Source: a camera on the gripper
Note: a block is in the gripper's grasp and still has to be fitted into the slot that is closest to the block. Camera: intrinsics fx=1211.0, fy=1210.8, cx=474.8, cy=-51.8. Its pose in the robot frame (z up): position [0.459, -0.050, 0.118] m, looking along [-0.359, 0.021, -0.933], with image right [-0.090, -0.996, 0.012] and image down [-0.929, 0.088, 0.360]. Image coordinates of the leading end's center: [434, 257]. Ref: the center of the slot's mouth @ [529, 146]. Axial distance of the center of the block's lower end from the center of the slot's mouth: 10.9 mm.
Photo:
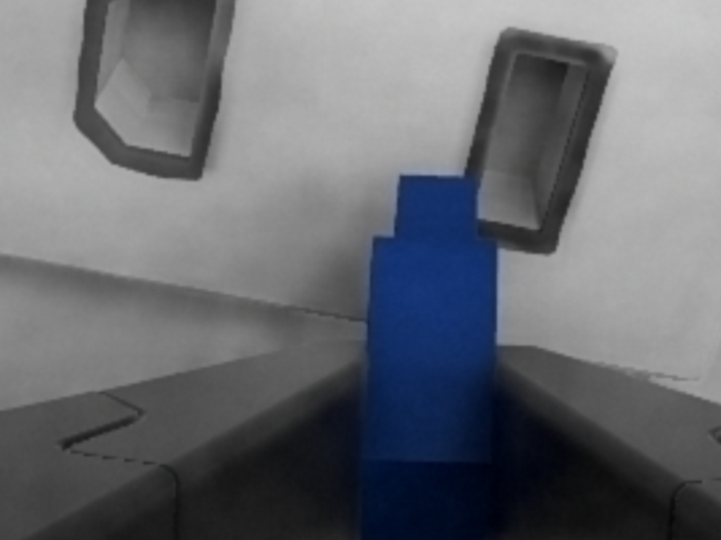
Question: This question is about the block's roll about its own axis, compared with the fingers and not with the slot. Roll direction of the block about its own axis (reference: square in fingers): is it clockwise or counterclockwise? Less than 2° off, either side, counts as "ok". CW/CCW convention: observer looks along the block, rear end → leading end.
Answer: ok
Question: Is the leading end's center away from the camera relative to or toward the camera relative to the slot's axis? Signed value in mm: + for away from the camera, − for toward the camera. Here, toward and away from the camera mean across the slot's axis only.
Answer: 4.8
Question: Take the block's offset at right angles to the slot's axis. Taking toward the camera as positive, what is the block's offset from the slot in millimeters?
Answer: -4.8 mm
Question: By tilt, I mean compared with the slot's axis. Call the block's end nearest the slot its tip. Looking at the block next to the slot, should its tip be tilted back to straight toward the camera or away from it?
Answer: Its tip should be tilted back away from the camera.
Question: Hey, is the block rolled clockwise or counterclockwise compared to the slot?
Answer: Counterclockwise
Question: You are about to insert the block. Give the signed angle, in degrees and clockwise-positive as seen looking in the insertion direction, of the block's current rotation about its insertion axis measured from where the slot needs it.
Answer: -11°
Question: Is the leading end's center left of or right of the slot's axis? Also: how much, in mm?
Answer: Left, 9.3 mm
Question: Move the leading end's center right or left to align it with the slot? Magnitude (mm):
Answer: Right, 9.3 mm
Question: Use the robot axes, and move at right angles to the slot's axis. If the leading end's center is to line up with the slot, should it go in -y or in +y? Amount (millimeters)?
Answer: -y, 9.5 mm
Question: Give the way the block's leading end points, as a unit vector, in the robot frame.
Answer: [0.11, -0.02, -0.99]
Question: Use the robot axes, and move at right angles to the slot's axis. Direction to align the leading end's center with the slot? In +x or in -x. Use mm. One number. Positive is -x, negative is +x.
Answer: -4.2
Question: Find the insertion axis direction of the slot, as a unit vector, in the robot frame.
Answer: [0.00, 0.00, -1.00]
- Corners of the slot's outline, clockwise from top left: [515, 51], [592, 67], [541, 235], [469, 221]
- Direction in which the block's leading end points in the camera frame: [0.00, -0.46, 0.89]
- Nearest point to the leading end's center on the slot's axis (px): [536, 208]
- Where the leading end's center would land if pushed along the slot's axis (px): [436, 191]
